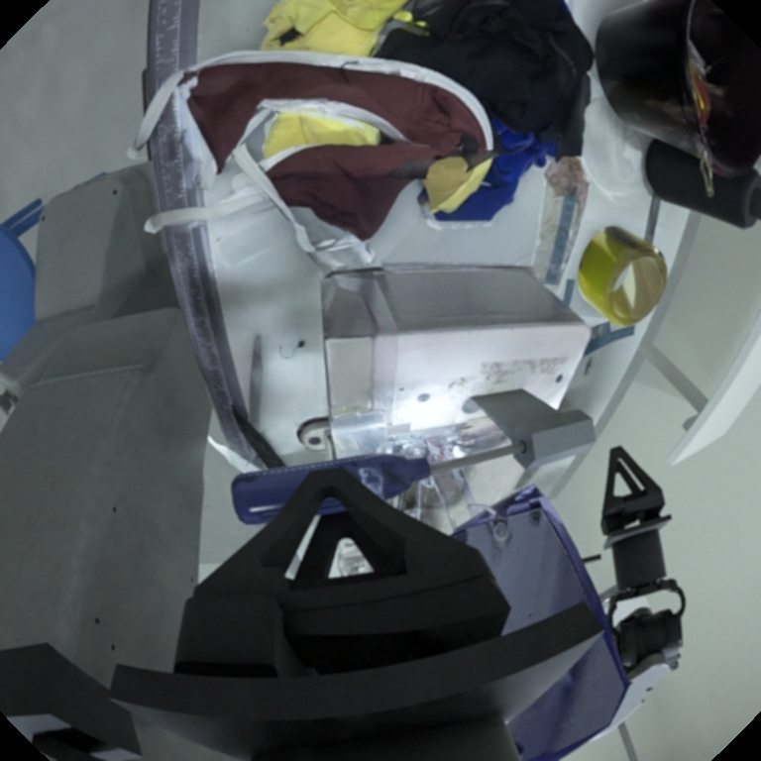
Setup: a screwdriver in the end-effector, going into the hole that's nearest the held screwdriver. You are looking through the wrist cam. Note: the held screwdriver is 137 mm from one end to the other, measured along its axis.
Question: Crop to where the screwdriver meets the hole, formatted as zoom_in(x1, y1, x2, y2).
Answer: zoom_in(460, 390, 560, 490)
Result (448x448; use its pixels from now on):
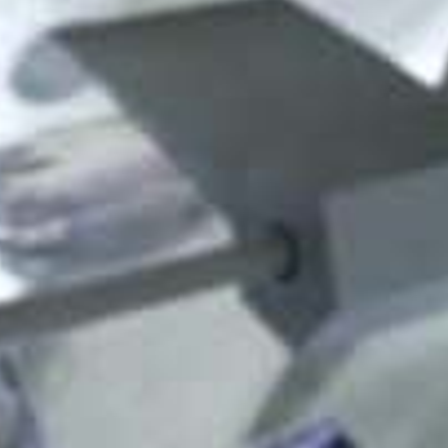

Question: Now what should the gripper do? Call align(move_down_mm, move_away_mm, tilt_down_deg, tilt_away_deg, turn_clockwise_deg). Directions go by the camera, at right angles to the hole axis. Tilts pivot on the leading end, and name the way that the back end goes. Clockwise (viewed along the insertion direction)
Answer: align(0.1, 2.4, -2, 2, 0)
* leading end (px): (280, 250)
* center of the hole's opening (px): (279, 251)
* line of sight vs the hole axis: 58 deg
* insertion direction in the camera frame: [0.98, -0.12, 0.18]
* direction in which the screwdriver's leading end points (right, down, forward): [0.96, -0.14, 0.23]
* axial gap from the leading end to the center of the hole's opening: 1.4 mm
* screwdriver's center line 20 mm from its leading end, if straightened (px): (127, 287)
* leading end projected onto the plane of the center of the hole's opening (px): (290, 248)
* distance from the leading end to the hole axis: 2.4 mm
